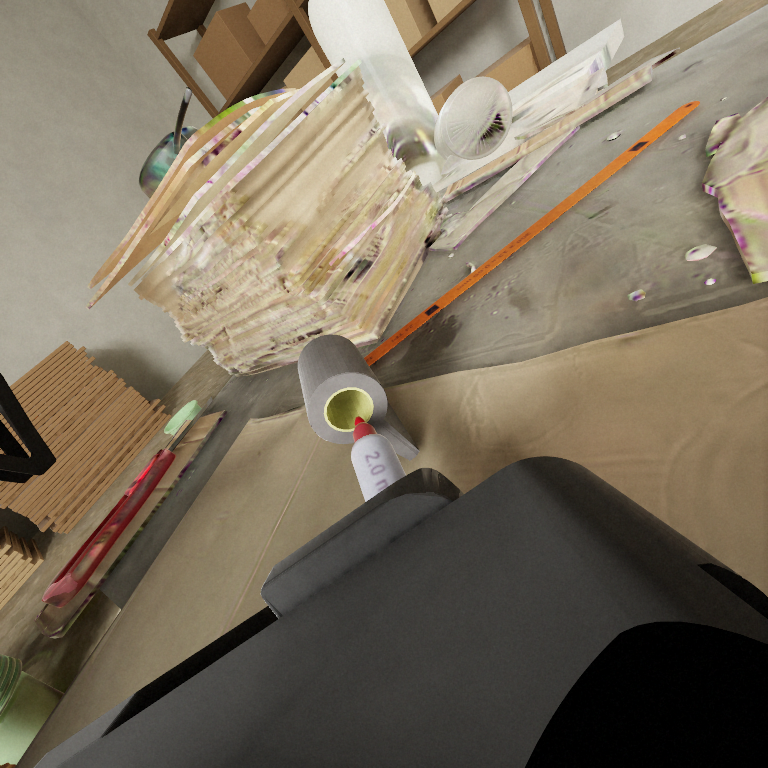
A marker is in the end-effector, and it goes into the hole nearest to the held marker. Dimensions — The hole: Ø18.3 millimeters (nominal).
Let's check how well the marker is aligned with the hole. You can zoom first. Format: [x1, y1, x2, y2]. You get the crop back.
[290, 370, 460, 540]
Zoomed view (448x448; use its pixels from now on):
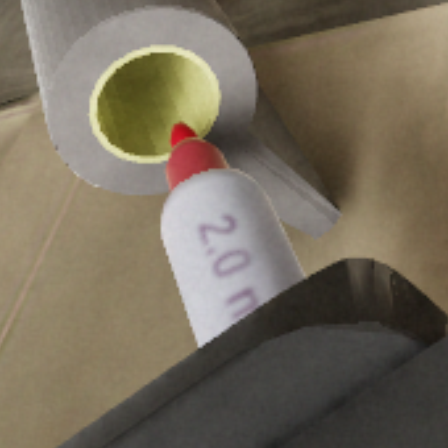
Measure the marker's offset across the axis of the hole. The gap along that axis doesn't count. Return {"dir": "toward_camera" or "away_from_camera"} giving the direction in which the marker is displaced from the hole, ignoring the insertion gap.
{"dir": "away_from_camera"}
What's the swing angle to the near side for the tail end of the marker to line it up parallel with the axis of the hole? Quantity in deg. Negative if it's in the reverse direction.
12
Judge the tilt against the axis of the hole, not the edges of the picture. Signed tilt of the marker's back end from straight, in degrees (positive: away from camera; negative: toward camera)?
+12°
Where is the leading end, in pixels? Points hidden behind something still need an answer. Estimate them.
(178, 126)
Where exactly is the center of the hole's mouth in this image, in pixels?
(155, 105)
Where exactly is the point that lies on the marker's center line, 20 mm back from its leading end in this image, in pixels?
(215, 218)
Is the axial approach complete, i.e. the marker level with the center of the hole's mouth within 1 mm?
Yes
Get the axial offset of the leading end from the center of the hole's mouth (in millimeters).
0.3
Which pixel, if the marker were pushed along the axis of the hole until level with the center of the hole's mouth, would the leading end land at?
(178, 125)
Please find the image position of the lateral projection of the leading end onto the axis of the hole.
(156, 106)
